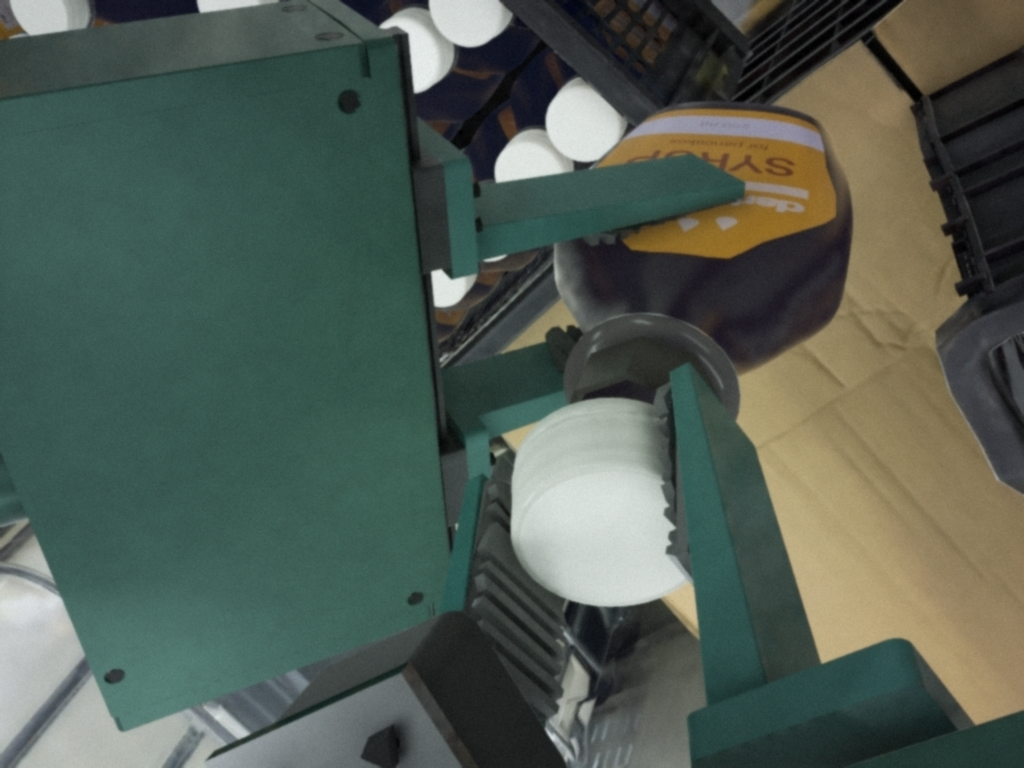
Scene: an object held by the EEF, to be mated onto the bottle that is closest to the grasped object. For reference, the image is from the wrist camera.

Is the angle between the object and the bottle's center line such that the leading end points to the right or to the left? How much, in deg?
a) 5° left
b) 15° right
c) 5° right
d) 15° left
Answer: d
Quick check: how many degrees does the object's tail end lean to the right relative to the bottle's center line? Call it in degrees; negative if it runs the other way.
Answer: 15
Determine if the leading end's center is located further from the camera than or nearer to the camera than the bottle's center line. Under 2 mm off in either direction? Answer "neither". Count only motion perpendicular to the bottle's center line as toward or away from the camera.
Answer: neither
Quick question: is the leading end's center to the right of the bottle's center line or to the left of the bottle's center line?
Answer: Left
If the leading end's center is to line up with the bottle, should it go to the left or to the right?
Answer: Right
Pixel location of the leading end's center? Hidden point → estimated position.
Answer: [609, 471]
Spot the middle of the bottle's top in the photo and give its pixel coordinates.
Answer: [633, 439]
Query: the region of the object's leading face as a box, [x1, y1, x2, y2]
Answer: [514, 395, 704, 539]
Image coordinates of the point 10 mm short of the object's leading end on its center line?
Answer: [610, 507]
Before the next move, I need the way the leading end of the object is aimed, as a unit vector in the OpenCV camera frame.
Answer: [0.05, -0.59, 0.80]
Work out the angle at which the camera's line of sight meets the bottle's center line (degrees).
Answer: 38
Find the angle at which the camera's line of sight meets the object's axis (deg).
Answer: 41
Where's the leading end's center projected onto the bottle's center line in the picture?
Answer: [620, 476]
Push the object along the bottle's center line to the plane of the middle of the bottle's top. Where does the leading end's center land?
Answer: [623, 435]
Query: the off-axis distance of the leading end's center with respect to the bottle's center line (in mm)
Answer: 2.3
